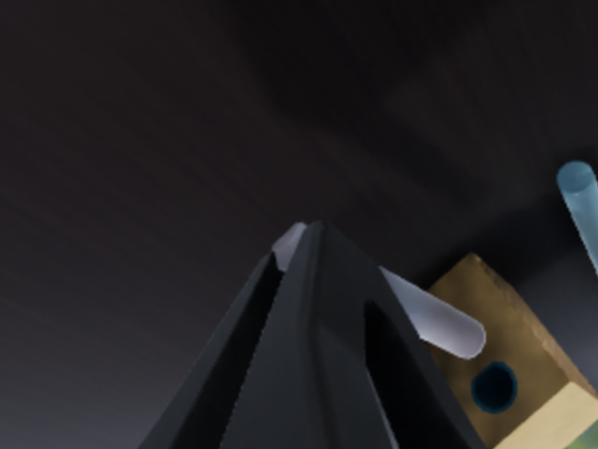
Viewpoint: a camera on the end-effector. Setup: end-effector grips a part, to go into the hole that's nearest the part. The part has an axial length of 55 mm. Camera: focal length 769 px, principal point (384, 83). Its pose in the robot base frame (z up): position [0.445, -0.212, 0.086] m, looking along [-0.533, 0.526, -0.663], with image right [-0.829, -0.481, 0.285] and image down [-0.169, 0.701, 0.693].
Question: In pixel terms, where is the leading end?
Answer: (468, 338)

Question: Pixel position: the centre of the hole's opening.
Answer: (493, 386)

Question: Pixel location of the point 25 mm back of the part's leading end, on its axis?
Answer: (400, 303)

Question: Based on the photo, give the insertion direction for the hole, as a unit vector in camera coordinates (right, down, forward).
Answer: [0.47, 0.50, 0.73]

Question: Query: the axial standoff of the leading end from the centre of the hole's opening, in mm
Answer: 13.8 mm

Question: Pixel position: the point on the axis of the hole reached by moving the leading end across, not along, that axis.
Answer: (467, 371)

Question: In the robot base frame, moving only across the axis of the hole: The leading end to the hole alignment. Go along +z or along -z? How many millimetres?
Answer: +z, 5.7 mm

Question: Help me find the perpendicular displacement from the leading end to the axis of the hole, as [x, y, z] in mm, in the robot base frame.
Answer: [1.3, 2.3, 5.7]

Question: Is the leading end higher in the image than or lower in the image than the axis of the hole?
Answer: higher

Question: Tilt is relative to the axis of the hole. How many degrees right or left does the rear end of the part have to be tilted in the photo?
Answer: 5.8° right.

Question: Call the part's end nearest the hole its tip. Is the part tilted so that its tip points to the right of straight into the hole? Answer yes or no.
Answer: yes

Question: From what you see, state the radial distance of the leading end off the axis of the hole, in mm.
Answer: 6.3 mm

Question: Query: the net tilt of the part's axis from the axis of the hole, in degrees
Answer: 5.8 degrees
